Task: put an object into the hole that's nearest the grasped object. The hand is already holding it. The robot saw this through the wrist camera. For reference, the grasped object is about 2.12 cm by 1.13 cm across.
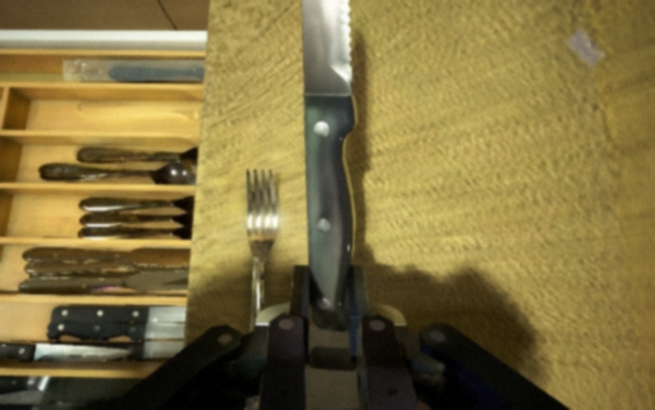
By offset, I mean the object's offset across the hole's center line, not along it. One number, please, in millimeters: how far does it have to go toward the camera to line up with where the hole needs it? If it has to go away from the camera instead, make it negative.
-6.9 mm

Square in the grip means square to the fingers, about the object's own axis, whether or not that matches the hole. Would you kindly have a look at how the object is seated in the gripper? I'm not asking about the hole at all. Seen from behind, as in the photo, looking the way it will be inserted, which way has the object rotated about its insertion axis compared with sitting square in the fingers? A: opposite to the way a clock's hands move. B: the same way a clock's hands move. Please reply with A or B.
B
